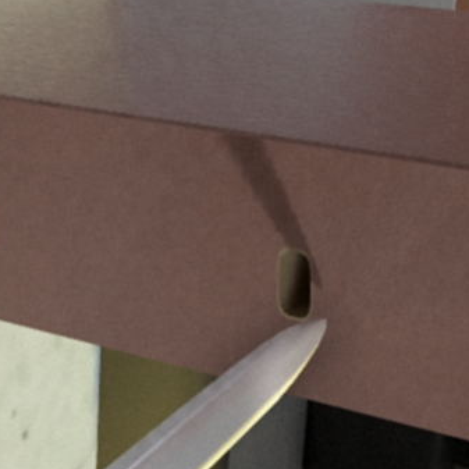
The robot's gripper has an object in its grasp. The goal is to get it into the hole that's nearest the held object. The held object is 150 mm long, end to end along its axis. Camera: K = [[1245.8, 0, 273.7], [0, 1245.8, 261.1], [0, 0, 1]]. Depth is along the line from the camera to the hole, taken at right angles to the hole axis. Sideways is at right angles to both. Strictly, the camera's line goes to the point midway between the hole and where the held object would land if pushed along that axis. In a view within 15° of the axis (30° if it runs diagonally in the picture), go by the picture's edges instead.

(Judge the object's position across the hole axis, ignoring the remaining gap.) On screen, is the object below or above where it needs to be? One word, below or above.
below
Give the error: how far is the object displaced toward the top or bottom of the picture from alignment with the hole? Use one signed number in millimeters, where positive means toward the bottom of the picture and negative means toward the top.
+4 mm
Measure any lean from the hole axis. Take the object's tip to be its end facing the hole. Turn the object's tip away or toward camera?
toward
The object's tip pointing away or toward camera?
away
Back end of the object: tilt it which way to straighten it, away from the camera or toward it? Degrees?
Away from the camera, 7°
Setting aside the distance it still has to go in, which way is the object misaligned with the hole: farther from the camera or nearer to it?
Nearer
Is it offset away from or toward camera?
Toward
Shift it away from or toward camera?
Away
